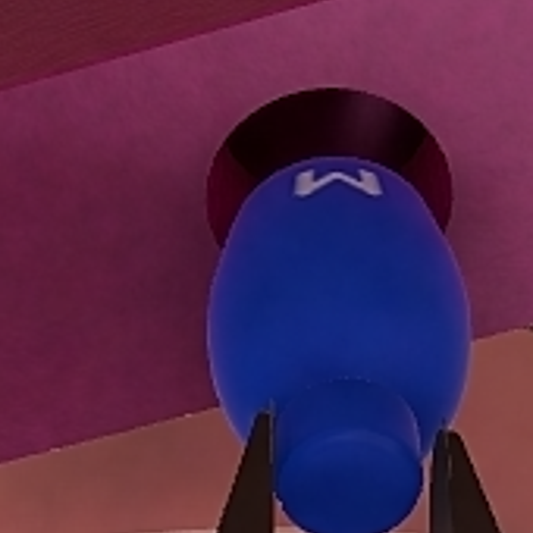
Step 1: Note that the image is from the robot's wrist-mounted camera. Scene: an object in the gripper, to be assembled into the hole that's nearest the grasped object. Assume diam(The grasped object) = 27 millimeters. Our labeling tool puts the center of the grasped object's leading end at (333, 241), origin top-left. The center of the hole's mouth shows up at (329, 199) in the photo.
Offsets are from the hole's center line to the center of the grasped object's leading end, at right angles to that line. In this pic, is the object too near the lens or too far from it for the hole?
Too far
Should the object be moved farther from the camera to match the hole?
No
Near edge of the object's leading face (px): (328, 150)
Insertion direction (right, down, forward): [-0.04, -0.42, 0.91]
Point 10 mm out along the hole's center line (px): (332, 246)
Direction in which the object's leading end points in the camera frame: [-0.05, -0.42, 0.90]
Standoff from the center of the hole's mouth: 1 mm
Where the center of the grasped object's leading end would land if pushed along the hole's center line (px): (333, 236)
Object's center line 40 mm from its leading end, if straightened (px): (347, 478)
